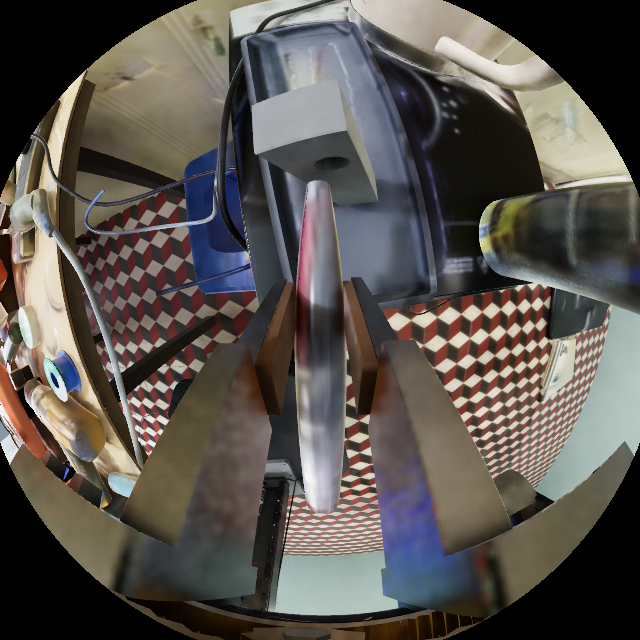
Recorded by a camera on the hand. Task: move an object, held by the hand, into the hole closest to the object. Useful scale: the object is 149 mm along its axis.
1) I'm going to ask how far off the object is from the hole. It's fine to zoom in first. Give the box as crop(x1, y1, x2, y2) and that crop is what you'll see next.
crop(250, 130, 410, 290)
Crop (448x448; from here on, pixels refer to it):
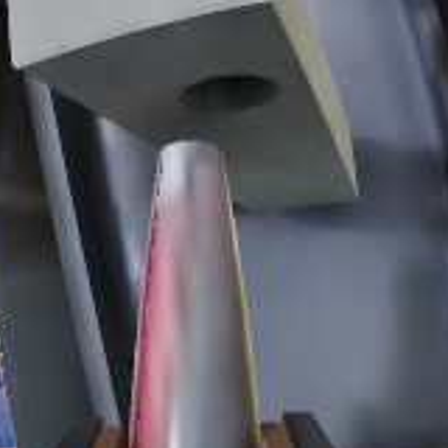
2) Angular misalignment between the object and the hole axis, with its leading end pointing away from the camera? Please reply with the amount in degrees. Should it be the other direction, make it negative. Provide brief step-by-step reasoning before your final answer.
If it were straight, the object would be seen about 73° from end-on
It's seen about 68° from end-on
Its rear end leans 73 - 68 = 5° towards the camera, so its leading end points away from the camera
Answer: 5
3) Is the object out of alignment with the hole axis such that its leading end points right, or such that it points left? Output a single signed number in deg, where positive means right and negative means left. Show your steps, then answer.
Leading end at [190, 152]
30 mm back along its center line: [194, 384]
If it were straight, that would be at [217, 382]
The difference has a component of 22.3 px left
At about 8.07 px/mm, that's 22.3 / 8.07 = 2.8 mm
Its rear end leans asin(2.8 / 30) = 5° that way, so its leading end points right
Answer: 5
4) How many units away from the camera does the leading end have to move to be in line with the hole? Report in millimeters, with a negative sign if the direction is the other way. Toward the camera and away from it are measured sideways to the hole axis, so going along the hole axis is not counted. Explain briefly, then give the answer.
Leading end at [190, 152], hole at [228, 94]
Gap along the axis ≈ 4.9 mm
Pushed straight in, it lands at [186, 118]
Its miss has a component of 18.5 px away from the camera
Scale that way ≈ 2.71 px/mm
Offset = 18.5 / 2.71 = 6.8 mm
Answer: -6.8
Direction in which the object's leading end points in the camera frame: [-0.01, -0.98, -0.19]
